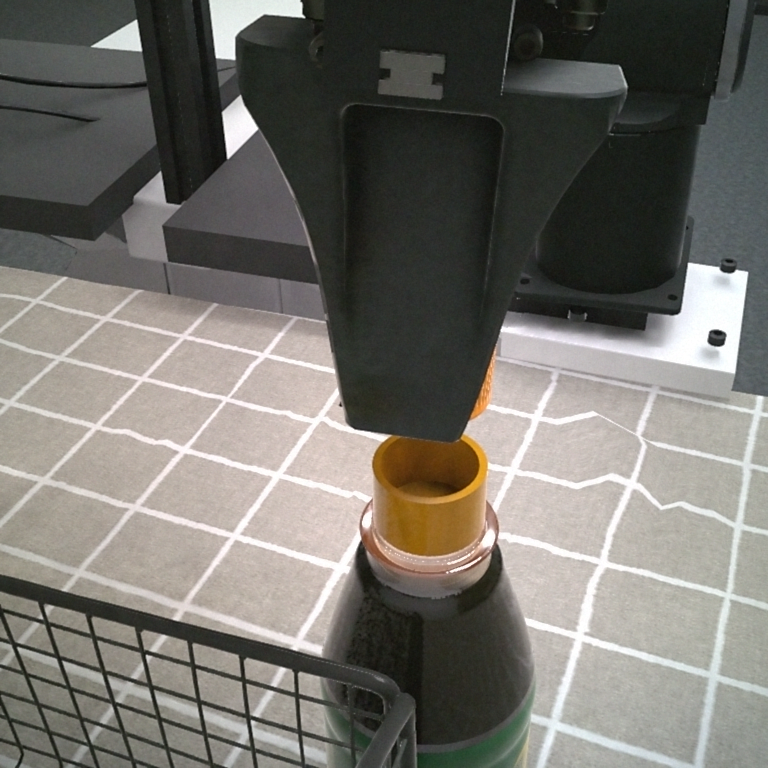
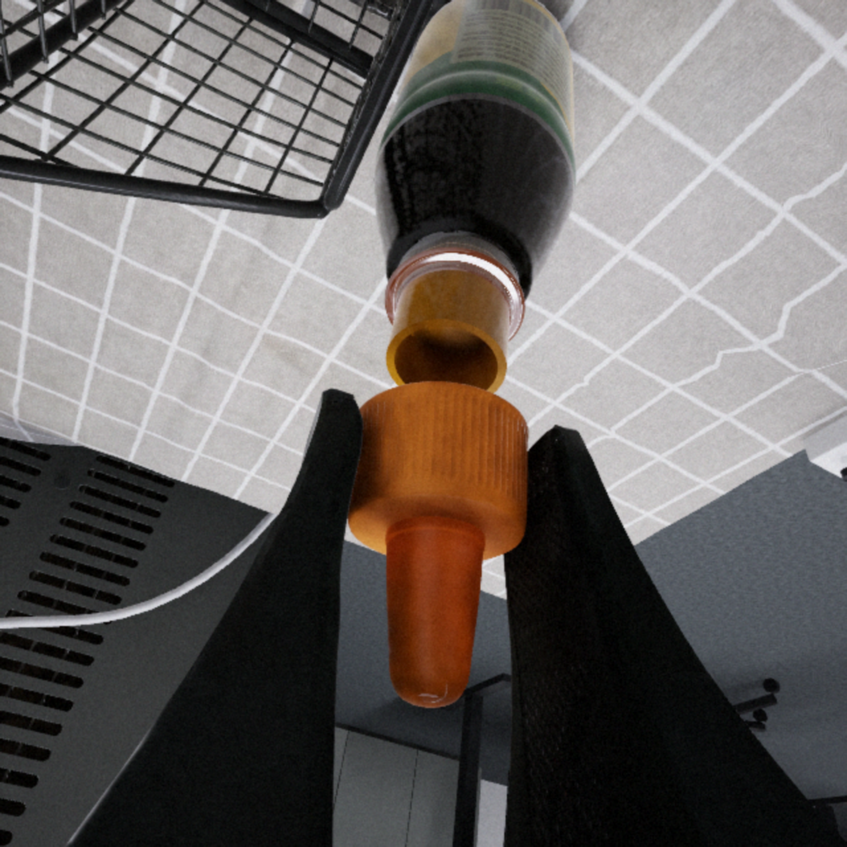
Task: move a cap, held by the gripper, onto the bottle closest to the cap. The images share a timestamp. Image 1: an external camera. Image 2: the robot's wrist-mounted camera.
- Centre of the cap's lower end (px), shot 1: (413, 386)
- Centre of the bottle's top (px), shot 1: (430, 463)
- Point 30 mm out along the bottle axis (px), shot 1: (432, 350)
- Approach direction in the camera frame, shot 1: [0.01, 0.80, 0.60]
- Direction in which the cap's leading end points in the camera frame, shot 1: [-0.10, 0.84, 0.53]
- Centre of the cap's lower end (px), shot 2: (440, 432)
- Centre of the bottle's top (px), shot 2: (445, 366)
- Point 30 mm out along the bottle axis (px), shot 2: (427, 485)
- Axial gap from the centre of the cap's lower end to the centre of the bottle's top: 20.5 mm
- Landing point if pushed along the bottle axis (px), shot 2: (451, 354)
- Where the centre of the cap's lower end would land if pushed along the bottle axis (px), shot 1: (413, 461)

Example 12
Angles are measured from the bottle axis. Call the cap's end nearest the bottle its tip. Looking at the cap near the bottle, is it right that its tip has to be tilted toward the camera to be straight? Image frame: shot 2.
No

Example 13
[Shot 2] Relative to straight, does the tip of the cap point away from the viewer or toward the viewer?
toward

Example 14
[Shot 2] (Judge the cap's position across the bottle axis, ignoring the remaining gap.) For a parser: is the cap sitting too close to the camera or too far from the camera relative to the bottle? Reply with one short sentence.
It is too close to the camera.

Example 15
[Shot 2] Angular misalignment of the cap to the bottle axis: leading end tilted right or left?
Left

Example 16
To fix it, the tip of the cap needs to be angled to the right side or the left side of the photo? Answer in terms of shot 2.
It needs to be angled to the right side.

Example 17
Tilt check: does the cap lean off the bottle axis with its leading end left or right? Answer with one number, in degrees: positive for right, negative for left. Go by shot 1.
-6

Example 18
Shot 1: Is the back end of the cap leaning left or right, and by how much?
Right, 6°

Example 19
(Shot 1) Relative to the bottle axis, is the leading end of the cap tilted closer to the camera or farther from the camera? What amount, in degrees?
5 degrees closer

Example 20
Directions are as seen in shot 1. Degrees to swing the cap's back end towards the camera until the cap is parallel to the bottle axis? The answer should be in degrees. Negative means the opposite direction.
5
